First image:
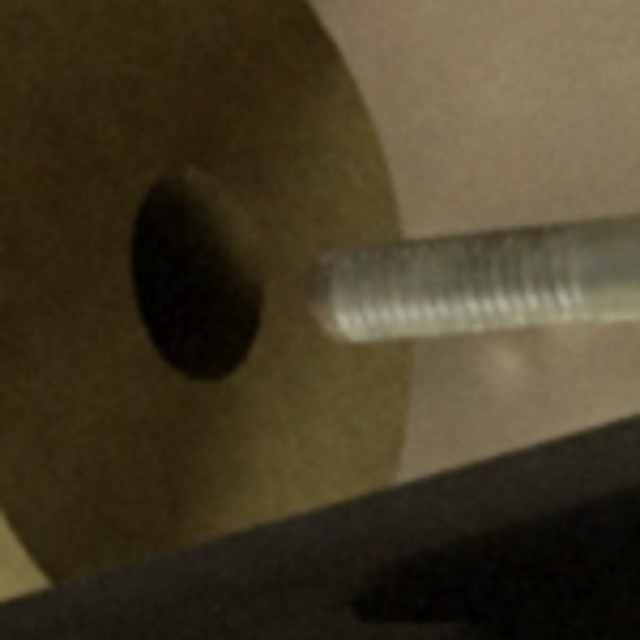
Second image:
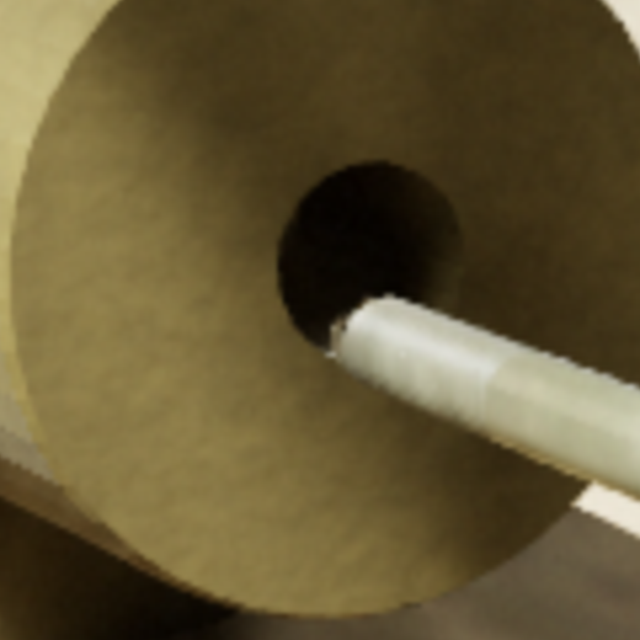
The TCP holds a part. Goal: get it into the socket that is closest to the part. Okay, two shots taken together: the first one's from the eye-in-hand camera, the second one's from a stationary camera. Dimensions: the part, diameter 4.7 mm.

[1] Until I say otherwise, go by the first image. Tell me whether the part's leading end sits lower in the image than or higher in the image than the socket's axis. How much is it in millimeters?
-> 2.0 mm lower
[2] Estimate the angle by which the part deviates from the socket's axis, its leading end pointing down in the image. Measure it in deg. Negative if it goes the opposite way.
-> -3
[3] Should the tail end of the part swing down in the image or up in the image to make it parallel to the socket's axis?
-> Up
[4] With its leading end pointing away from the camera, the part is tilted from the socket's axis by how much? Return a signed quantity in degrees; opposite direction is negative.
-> 0
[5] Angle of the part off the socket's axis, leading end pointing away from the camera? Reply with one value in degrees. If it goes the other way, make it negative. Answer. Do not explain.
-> 0
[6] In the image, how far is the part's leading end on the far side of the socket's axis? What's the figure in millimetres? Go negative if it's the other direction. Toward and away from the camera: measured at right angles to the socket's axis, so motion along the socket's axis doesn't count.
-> 3.4
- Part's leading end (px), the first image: (311, 298)
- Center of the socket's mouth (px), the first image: (199, 274)
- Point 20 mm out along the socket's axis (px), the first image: (557, 213)
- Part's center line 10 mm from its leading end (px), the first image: (487, 280)
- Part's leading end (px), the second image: (359, 333)
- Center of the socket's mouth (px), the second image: (372, 263)
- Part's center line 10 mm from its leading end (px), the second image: (462, 374)
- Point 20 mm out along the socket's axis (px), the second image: (600, 348)
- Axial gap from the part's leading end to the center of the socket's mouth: 3.9 mm
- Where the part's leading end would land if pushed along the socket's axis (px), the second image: (317, 316)
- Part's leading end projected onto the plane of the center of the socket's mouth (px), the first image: (246, 308)
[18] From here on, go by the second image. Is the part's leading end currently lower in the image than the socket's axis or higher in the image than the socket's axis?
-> Lower
